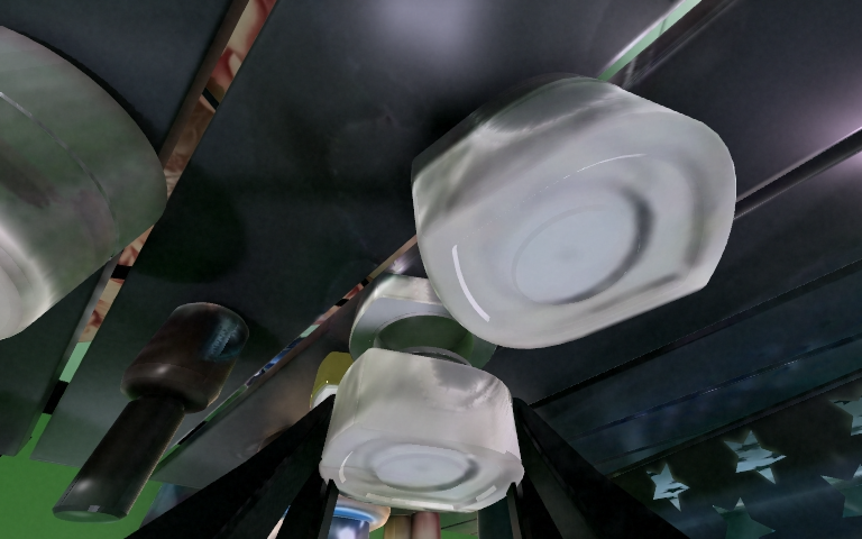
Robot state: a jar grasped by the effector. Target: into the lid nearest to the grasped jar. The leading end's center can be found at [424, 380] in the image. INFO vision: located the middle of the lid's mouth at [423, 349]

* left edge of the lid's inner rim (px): [373, 351]
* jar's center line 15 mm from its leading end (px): [422, 423]
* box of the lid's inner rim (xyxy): [372, 315, 473, 376]
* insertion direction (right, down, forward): [-0.05, -0.64, 0.77]
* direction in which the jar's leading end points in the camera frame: [0.01, -0.58, 0.81]
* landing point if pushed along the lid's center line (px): [423, 349]
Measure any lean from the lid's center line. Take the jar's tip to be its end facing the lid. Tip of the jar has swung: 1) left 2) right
2
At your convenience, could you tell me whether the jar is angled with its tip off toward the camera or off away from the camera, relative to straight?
Away
